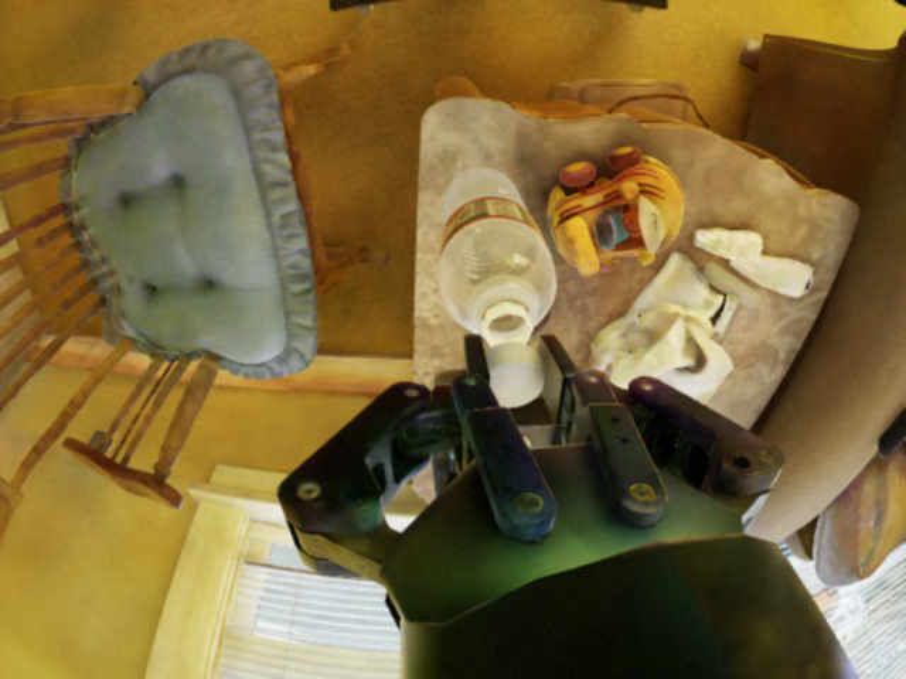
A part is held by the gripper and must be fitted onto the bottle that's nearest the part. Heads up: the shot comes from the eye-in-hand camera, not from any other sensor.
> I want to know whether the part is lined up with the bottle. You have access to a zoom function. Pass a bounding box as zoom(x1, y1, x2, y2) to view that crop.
zoom(450, 260, 600, 410)
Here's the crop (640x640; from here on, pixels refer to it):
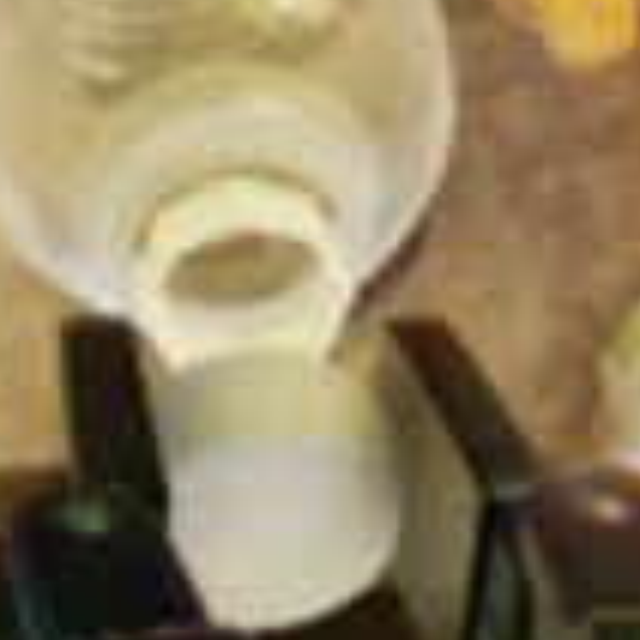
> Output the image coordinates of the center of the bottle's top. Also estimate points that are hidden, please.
x=247, y=305
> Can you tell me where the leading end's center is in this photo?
x=250, y=462
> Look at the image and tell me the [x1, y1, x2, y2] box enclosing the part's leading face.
[110, 347, 390, 566]
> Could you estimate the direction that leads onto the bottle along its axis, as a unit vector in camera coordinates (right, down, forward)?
[-0.01, -0.60, 0.80]
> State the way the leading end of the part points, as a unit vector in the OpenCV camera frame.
[-0.02, -0.58, 0.82]
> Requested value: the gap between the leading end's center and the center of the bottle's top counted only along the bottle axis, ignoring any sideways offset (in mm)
18 mm
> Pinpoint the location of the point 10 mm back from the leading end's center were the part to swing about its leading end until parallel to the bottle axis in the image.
x=262, y=531
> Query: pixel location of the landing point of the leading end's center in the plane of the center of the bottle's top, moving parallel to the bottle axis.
x=232, y=351
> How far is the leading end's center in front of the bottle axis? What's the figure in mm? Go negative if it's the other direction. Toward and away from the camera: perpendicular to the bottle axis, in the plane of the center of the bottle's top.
-6
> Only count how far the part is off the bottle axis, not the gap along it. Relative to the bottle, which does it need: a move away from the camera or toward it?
toward
